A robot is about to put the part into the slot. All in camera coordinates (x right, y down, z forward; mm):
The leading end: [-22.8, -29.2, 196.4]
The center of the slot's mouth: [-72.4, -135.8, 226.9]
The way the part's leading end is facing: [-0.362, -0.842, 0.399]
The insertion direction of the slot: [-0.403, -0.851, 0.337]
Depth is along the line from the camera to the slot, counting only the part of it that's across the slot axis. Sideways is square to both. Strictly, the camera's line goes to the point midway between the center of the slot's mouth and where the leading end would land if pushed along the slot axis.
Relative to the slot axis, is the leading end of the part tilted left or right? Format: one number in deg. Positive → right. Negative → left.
2

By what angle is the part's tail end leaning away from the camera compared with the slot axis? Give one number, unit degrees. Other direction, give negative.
-4

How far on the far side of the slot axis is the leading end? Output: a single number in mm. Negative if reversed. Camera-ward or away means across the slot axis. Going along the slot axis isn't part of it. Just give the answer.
10.9
